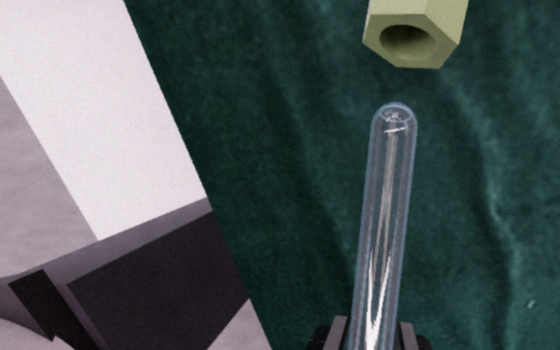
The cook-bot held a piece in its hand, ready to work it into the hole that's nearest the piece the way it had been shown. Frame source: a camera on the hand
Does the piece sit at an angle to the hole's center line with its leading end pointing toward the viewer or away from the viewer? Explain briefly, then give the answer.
If it were straight, the piece would be seen about 69° from end-on
It's seen about 64° from end-on
Its rear end leans 69 - 64 = 5° toward the viewer, so its leading end points away from the viewer
So: Away
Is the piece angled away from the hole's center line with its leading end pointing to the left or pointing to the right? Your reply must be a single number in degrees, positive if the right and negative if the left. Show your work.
Leading end at (396, 105)
50 mm back along its center line: (383, 229)
If it were straight, that would be at (372, 228)
The difference has a component of 10.5 px to the right
At about 2.38 px/mm, that's 10.5 / 2.38 = 4.4 mm
Its rear end leans asin(4.4 / 50) = 5° that way, so its leading end points to the left
So: -5
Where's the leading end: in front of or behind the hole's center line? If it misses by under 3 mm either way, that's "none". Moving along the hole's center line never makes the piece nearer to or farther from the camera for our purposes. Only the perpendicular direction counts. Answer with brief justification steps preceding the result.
Leading end at (396, 105), hole at (408, 44)
Gap along the axis ≈ 21.8 mm
Pushed straight in, it lands at (408, 46)
Its miss has a component of 2.5 px away from the viewer
Scale that way ≈ 1.47 px/mm
Offset = 2.5 / 1.47 = 1.7 mm
So: none
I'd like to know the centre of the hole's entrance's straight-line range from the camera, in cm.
16.8 cm
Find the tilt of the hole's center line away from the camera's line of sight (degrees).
62
